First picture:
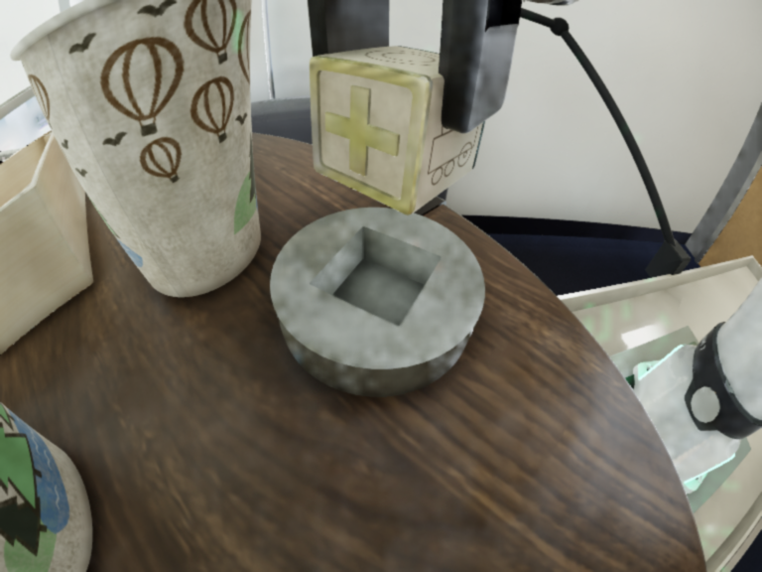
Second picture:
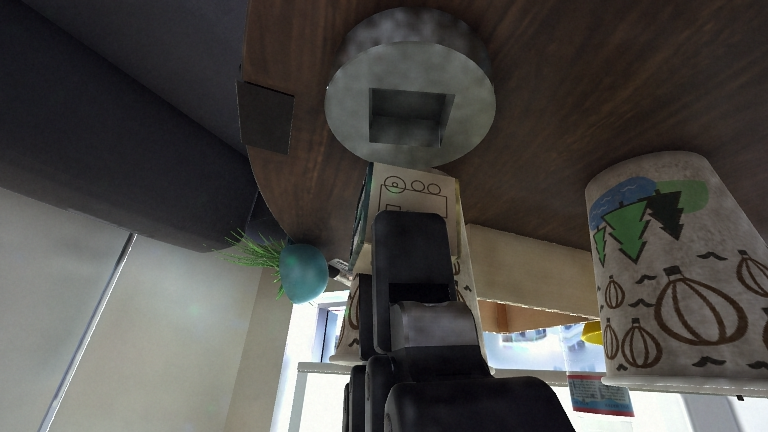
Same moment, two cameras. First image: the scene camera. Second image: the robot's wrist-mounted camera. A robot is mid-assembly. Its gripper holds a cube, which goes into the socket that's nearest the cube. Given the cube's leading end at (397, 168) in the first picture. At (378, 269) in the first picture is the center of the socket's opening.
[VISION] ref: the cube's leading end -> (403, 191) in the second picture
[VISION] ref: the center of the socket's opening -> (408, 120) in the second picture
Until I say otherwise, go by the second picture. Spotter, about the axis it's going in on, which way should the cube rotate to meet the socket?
Counterclockwise
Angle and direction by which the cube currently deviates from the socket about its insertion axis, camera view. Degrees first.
10.1° clockwise
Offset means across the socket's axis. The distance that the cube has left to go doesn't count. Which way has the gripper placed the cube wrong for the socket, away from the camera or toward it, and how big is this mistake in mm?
Toward the camera, 3 mm.
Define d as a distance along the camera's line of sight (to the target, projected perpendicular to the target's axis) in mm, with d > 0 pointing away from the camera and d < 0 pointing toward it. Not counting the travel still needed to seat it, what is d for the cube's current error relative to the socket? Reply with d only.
-3
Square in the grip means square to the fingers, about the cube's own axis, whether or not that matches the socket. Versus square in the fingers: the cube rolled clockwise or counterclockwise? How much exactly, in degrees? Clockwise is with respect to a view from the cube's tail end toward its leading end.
clockwise, 0.5 deg
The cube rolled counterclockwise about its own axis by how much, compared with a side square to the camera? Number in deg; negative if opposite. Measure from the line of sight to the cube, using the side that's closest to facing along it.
-13.6
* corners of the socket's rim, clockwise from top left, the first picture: (363, 226), (441, 256), (399, 326), (308, 283)
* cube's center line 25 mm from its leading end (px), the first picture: (406, 73)
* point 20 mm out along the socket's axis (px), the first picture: (381, 221)
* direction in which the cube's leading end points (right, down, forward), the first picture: [-0.06, 0.66, 0.75]
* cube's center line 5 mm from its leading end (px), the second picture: (403, 203)
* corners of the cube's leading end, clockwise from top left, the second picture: (369, 159), (459, 177), (430, 216), (356, 203)
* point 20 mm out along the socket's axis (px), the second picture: (406, 157)
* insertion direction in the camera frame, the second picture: [0.07, -0.89, 0.46]
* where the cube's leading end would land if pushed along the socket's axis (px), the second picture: (407, 115)
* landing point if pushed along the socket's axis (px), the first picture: (388, 272)
